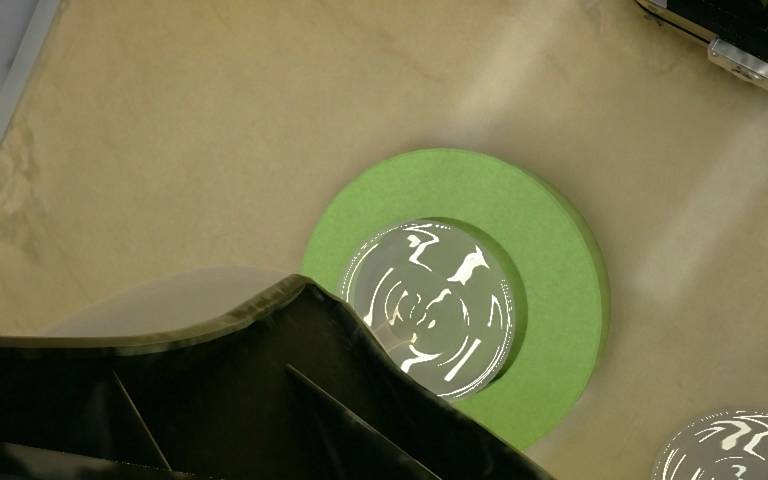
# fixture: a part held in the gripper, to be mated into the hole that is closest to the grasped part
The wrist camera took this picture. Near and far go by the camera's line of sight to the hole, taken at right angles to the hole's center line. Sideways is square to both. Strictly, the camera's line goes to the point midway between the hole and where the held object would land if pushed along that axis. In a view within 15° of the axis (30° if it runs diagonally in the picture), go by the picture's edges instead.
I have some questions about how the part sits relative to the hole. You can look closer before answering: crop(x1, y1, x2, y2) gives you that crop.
crop(220, 90, 590, 460)
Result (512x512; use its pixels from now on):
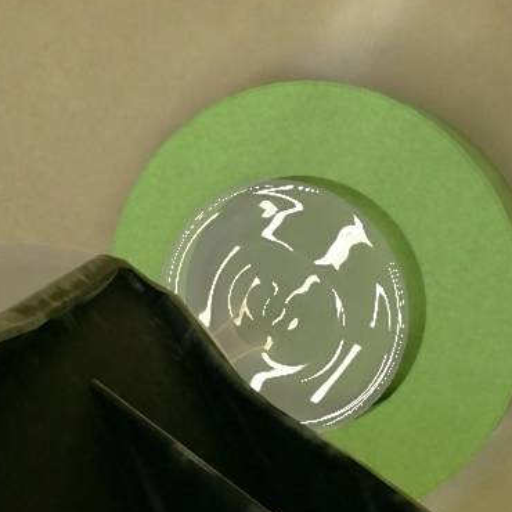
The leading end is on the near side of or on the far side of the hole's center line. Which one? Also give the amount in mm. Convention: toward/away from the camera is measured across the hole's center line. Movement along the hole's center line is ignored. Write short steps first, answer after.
Leading end at (281, 307), hole at (300, 302)
Gap along the axis ≈ 16.4 mm
Pushed straight in, it lands at (300, 300)
Its miss has a component of 1.1 px to the near side
Scale that way ≈ 3.2 px/mm
Offset = 1.1 / 3.2 = 0.3 mm
Final answer: near side, 0.3 mm
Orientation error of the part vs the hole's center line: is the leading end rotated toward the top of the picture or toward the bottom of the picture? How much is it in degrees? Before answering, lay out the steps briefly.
Leading end at (281, 307)
30 mm back along its center line: (245, 332)
If it were straight, that would be at (239, 323)
The difference has a component of 10.3 px toward the bottom of the picture
At about 4.0 px/mm, that's 10.3 / 4.0 = 2.6 mm
Its back end leans asin(2.6 / 30) = 5° that way, so its leading end points toward the top of the picture
Final answer: up, 5°
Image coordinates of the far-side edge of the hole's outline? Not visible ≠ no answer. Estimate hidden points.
(193, 343)
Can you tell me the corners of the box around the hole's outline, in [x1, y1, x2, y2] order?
[185, 175, 426, 428]
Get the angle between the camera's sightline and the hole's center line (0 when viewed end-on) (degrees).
21°
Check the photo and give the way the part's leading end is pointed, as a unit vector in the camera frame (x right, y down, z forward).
[0.35, -0.12, 0.93]
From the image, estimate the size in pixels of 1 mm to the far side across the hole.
3.2
